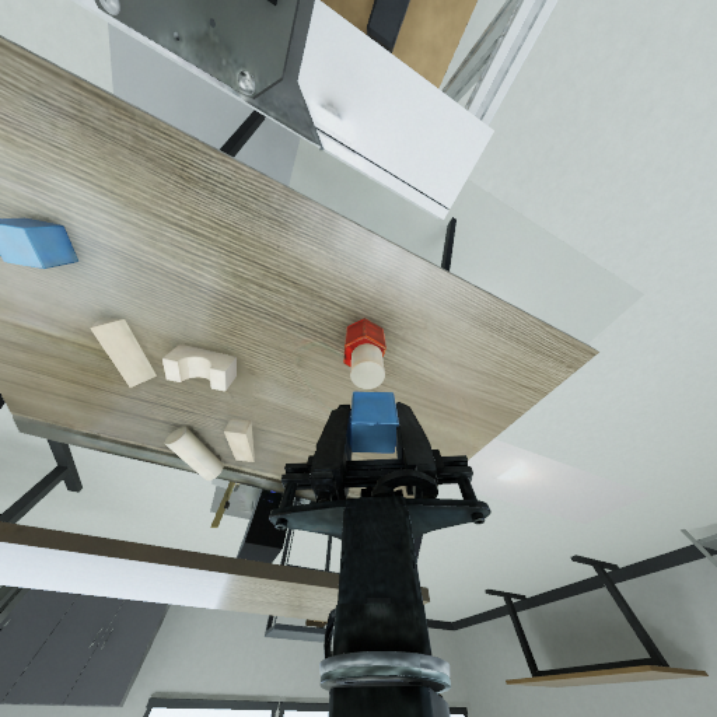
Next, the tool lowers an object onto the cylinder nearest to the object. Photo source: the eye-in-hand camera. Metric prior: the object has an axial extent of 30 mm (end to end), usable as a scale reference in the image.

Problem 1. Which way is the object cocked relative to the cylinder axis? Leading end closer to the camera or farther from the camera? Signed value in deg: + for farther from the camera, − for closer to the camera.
0.8

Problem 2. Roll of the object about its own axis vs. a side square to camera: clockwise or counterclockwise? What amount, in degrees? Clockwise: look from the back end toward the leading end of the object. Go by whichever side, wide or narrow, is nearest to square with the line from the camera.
Clockwise, 4.6°

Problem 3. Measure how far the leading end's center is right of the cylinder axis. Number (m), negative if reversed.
0.0024

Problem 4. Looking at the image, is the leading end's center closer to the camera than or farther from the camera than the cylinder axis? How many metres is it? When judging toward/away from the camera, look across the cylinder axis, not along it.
Farther, 0.0043 m

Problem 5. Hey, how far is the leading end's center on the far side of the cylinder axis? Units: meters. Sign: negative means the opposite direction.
0.0043

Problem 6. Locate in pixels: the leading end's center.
(372, 406)

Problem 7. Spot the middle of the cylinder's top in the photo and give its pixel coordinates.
(367, 376)

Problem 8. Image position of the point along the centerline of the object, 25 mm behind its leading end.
(373, 433)

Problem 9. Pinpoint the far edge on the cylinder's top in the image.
(368, 389)

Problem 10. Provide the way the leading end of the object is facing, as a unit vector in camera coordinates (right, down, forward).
[0.02, -0.54, 0.84]

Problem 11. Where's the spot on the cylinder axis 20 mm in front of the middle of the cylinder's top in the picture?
(368, 392)

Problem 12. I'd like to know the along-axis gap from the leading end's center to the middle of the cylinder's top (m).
0.0305 m

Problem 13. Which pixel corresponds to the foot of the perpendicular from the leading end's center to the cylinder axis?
(368, 401)

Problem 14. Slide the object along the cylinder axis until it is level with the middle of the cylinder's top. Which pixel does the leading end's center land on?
(370, 380)
